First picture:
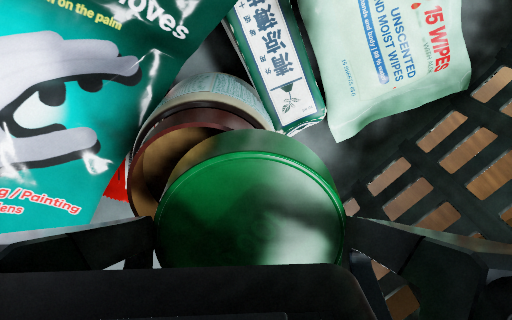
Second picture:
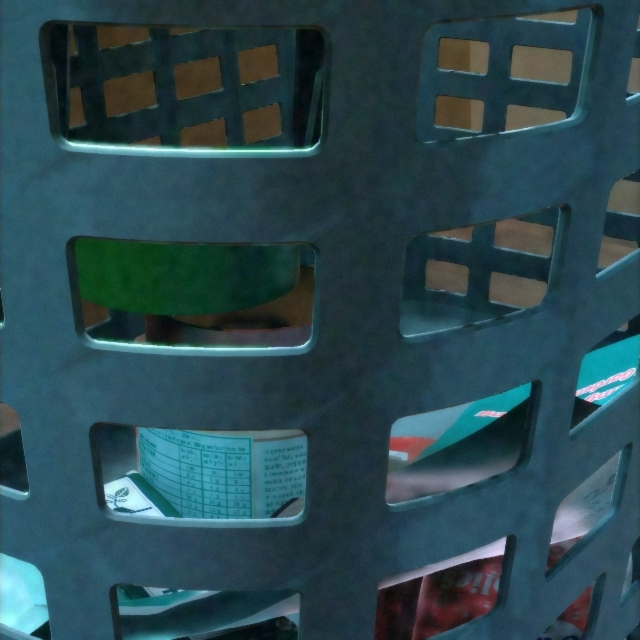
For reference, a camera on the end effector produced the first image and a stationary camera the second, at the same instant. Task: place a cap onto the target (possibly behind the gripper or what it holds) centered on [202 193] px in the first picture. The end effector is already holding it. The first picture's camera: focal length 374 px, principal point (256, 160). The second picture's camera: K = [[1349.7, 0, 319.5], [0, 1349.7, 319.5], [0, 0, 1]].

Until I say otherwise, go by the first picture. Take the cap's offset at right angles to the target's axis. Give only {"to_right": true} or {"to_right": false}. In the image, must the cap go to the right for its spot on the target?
{"to_right": false}
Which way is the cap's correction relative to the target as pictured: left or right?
Left
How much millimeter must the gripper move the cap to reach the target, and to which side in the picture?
19.2 mm to the left
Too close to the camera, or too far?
Too far.
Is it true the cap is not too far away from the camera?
No
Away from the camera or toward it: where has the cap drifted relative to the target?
Away from it
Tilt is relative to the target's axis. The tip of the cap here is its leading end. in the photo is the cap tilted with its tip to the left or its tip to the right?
right
